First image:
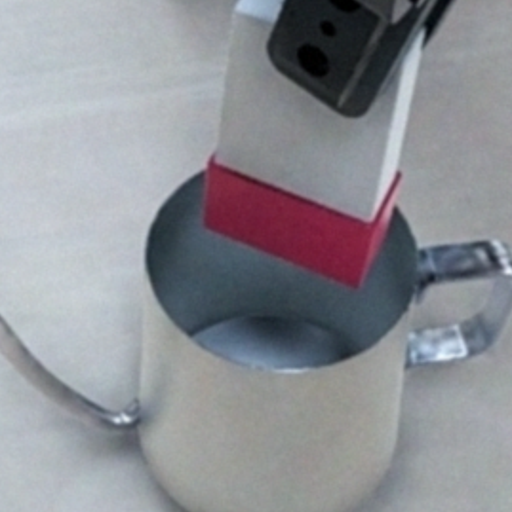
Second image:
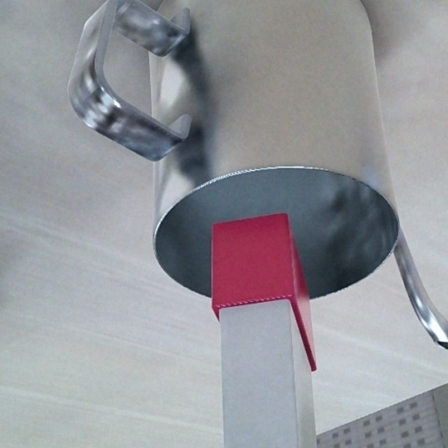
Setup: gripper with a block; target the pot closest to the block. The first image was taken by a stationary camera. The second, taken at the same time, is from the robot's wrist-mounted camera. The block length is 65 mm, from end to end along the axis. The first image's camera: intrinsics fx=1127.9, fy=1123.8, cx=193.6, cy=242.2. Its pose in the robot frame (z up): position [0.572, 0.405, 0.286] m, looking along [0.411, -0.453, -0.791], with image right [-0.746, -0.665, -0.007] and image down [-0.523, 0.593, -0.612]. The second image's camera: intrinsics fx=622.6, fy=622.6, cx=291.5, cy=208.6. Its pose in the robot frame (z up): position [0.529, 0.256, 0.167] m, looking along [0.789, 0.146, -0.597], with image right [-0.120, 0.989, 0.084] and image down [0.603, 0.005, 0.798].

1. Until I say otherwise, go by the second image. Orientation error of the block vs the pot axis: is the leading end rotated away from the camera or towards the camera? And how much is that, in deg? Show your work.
Leading end at [264, 263]
30 mm back along its center line: [271, 374]
If it were straight, that would be at [272, 376]
The difference has a component of 2.1 px towards the camera
At about 1.72 px/mm, that's 2.1 / 1.72 = 1.2 mm
Its back end leans asin(1.2 / 30) = 2° that way, so its leading end points away from the camera
=> away, 2°
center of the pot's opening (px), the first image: [281, 254]
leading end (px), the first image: [293, 230]
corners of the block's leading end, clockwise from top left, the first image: [234, 175], [385, 234], [358, 291], [201, 227]
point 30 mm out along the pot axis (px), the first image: [289, 168]
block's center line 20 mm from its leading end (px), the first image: [303, 174]
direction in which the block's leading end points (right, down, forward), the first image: [-0.03, 0.60, 0.80]
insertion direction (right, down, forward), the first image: [0.01, 0.61, 0.79]
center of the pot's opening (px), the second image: [278, 245]
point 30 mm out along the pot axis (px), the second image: [287, 354]
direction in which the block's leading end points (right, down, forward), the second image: [-0.07, -0.77, 0.63]
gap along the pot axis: 5.4 mm
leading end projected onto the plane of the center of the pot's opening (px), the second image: [263, 245]
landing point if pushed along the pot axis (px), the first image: [292, 245]

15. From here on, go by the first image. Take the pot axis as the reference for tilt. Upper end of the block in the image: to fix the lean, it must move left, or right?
left

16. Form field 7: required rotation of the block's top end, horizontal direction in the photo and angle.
Left, 2°
